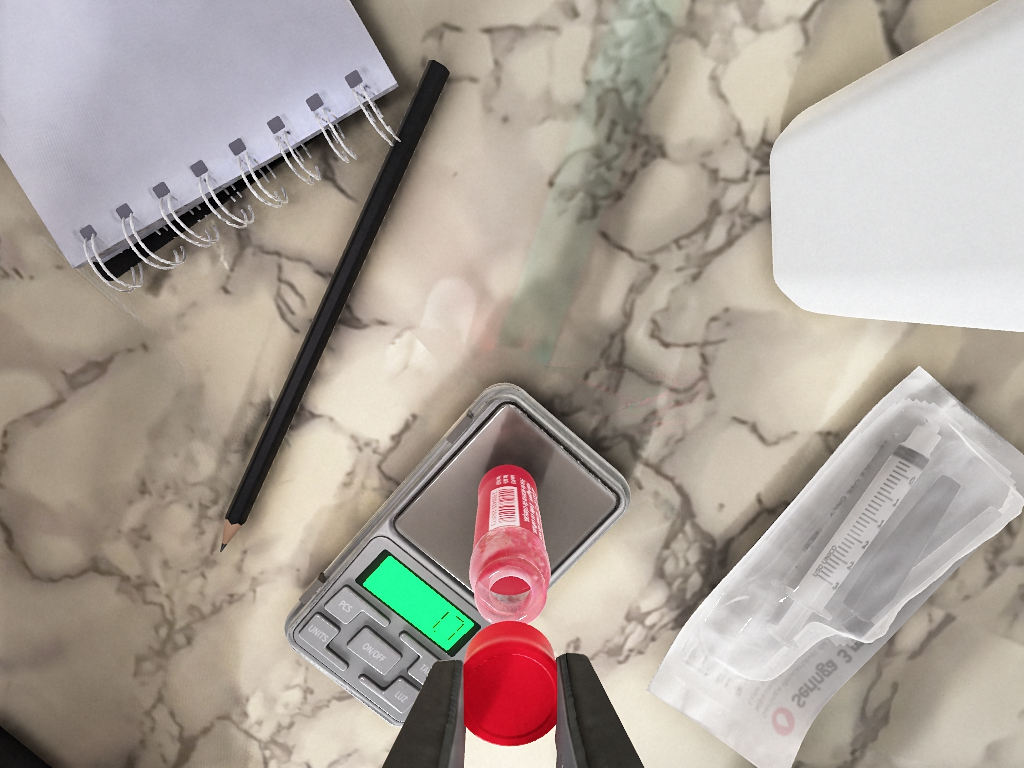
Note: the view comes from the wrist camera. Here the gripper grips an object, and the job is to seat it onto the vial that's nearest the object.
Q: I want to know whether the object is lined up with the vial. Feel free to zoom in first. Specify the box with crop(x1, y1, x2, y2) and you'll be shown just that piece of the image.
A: crop(400, 540, 620, 760)
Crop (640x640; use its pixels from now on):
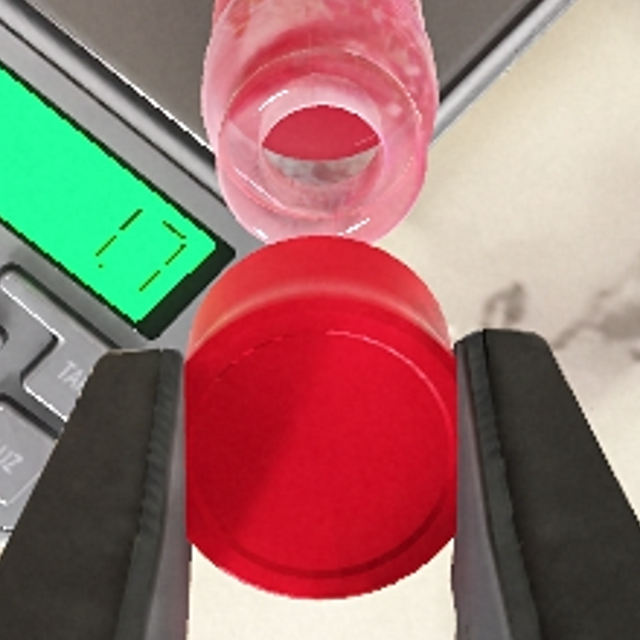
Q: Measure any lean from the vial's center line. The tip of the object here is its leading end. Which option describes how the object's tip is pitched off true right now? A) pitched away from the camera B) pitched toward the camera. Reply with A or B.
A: A
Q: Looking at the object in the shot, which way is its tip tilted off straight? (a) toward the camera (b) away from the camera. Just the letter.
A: b
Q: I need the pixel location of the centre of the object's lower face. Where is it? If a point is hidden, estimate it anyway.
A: (319, 355)
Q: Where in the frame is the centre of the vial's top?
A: (322, 167)
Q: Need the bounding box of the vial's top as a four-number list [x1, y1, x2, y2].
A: [216, 70, 427, 263]
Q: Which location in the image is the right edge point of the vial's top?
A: (429, 163)
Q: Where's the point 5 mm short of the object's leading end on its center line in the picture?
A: (320, 409)
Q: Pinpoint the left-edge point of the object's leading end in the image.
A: (187, 359)
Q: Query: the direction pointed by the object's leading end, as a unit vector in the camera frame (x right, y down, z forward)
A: [-0.01, -0.12, 0.99]
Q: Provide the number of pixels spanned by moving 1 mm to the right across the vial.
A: 13.6
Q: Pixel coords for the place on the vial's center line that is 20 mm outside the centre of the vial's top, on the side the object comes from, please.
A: (327, 350)
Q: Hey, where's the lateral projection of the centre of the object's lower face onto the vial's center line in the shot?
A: (327, 358)
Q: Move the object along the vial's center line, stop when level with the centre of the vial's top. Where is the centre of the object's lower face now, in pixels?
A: (315, 164)
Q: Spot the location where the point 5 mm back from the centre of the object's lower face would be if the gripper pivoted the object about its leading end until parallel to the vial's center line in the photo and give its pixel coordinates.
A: (320, 414)
